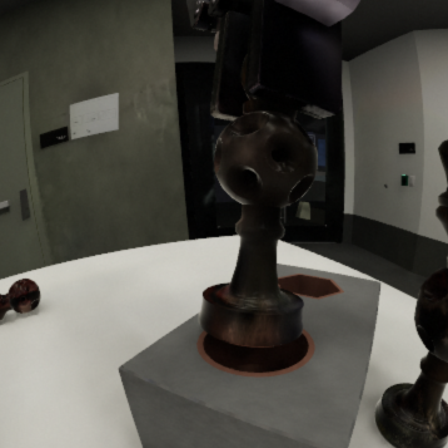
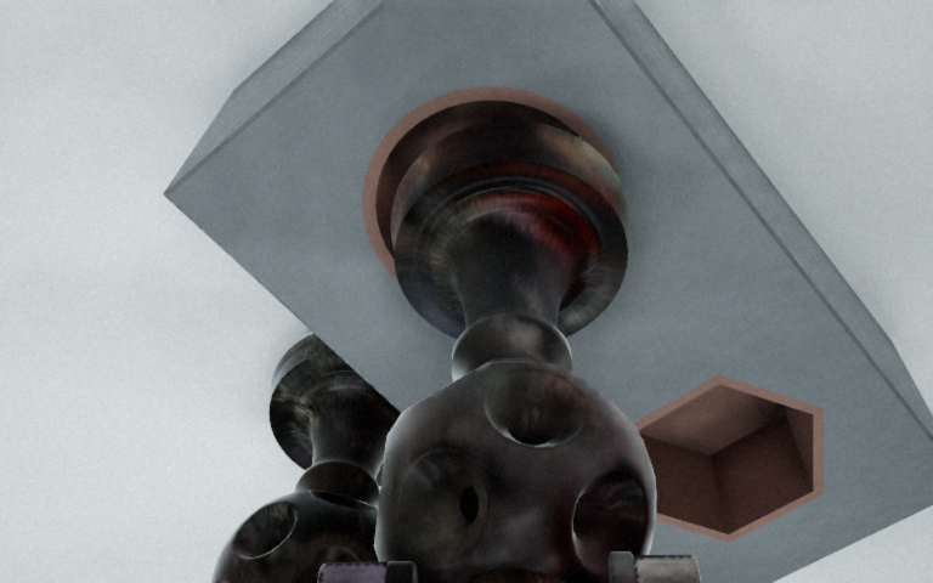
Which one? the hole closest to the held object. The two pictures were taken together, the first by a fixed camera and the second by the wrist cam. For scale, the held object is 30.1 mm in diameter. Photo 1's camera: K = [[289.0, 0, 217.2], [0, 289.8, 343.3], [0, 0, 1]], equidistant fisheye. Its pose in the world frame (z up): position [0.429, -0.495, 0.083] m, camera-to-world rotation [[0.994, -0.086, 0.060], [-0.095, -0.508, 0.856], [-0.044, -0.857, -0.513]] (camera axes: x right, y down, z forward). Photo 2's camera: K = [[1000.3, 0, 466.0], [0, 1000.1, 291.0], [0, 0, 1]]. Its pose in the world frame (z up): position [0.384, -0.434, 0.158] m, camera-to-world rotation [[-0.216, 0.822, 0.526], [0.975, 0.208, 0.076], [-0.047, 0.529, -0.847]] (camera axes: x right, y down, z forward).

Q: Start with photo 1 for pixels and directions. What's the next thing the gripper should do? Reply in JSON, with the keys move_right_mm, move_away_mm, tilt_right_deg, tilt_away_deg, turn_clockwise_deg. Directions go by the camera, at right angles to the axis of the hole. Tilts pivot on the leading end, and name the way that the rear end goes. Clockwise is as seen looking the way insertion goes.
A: {"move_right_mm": 1.7, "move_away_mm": -1.9, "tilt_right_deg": -5, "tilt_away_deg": -4, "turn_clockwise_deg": 0}
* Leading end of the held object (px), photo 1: (250, 324)
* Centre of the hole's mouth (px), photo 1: (255, 340)
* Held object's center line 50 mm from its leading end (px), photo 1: (264, 146)
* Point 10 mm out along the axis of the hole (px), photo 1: (256, 309)
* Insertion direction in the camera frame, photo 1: [0.04, 0.86, 0.51]
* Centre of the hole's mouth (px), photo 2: (491, 210)
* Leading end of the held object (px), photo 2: (509, 221)
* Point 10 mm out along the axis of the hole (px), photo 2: (489, 247)
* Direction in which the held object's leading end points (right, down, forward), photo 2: [0.02, -0.62, 0.79]
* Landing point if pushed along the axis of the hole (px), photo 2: (509, 206)
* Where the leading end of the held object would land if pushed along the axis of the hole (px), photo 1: (250, 337)
